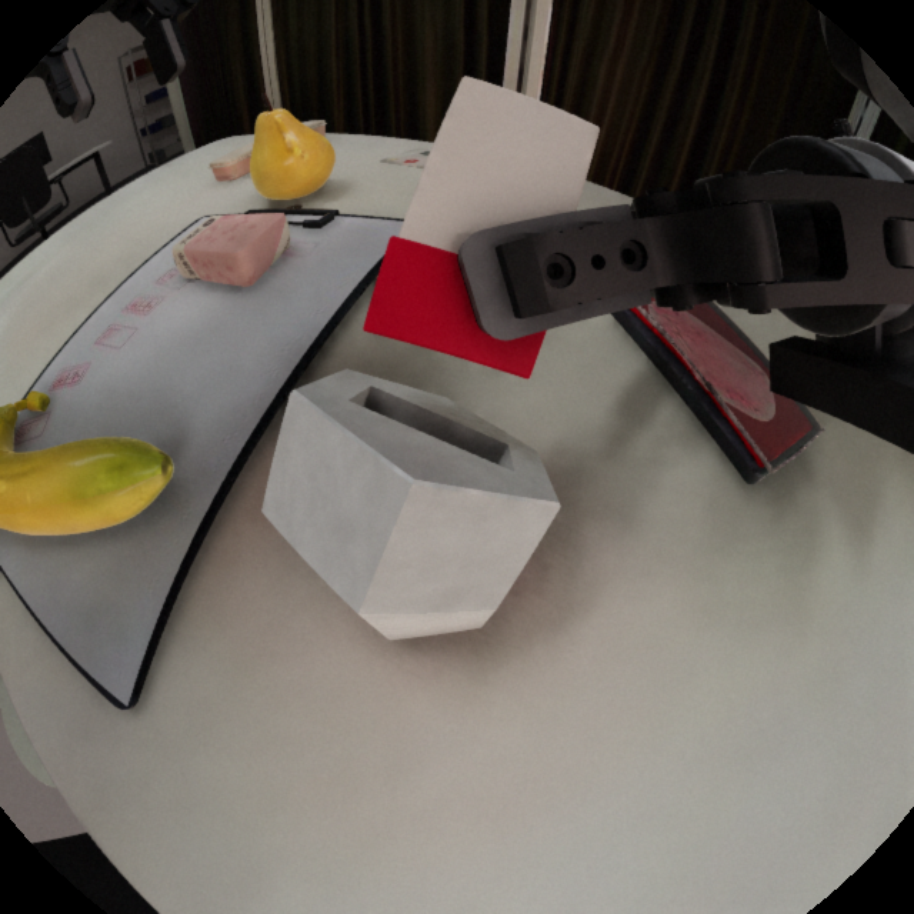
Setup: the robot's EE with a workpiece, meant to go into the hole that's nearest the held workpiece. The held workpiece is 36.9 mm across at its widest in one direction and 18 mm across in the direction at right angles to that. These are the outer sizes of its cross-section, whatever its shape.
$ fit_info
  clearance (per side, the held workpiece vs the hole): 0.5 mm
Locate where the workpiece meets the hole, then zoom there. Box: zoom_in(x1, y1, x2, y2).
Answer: zoom_in(200, 0, 710, 510)
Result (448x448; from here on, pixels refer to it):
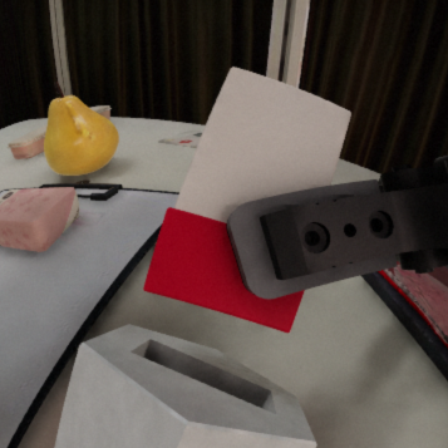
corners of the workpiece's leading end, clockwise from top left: [142, 291], [151, 286], [274, 322], [289, 334]

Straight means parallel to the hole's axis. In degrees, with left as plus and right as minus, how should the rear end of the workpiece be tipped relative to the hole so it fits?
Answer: -6°

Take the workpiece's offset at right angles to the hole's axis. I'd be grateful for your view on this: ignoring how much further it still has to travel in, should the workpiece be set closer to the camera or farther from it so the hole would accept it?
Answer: closer

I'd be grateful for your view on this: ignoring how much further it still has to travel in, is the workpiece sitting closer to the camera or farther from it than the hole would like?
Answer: farther
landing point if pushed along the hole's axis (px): [192, 362]

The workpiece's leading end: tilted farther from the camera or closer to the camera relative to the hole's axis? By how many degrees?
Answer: 1° farther

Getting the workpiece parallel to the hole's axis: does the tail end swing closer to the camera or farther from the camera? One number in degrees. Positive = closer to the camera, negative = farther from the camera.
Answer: -1

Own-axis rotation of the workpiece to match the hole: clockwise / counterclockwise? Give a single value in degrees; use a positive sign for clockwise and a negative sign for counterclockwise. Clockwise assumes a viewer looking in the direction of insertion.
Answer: +8
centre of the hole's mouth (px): [207, 373]
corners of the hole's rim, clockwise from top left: [130, 351], [150, 338], [271, 390], [276, 414]

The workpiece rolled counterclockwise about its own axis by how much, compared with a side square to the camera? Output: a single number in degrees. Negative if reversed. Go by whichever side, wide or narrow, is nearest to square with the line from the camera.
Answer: +5
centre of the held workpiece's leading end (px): [215, 307]

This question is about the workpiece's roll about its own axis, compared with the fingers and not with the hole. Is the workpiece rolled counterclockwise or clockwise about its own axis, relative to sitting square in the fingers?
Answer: clockwise
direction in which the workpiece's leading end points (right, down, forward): [-0.30, 0.89, 0.34]
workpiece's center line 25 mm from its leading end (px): [245, 216]
